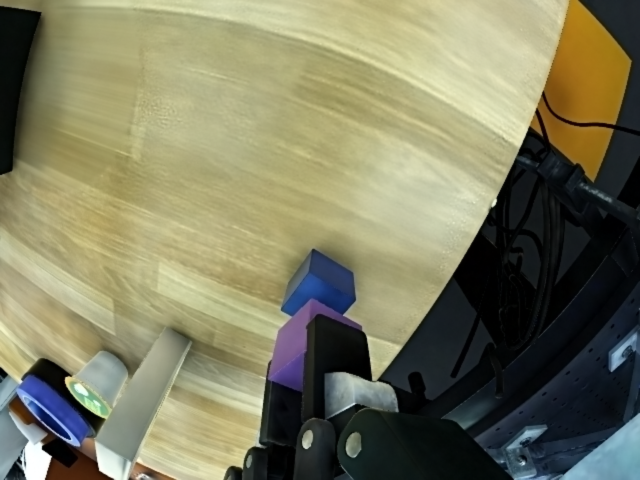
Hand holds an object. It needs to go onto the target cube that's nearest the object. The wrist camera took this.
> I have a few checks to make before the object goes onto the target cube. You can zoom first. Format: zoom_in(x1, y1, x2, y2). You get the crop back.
zoom_in(230, 220, 390, 380)
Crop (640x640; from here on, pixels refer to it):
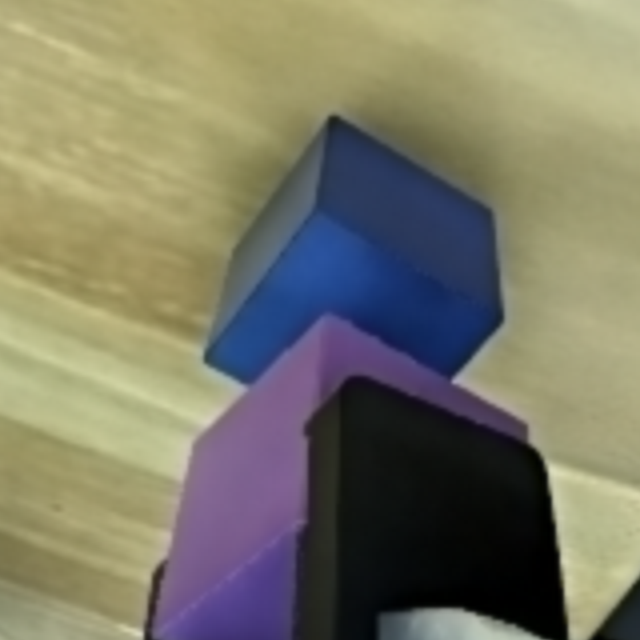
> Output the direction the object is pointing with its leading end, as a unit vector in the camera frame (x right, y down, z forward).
[0.06, -0.52, 0.85]
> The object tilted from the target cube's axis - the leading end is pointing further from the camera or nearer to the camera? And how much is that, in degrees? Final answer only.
8° nearer
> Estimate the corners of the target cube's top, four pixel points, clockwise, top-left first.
[315, 207], [509, 321], [381, 461], [198, 363]
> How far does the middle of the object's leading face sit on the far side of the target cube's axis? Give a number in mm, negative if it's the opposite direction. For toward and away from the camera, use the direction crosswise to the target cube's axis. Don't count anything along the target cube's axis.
1
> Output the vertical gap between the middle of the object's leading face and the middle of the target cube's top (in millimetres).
15
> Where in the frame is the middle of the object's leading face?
[357, 434]
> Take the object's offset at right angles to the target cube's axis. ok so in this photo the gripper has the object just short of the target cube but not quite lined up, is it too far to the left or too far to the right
too far to the right
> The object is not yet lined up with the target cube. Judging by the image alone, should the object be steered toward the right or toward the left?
Toward the left
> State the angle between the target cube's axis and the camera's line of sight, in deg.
36
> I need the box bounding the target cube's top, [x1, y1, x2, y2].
[198, 207, 509, 461]
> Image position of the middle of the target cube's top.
[350, 344]
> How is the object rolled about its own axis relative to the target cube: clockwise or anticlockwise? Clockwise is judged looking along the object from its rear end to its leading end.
clockwise
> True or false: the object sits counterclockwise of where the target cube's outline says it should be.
False.
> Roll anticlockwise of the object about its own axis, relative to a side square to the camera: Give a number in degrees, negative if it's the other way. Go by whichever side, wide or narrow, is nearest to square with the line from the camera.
-33
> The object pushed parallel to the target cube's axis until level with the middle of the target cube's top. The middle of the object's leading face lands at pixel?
[364, 350]
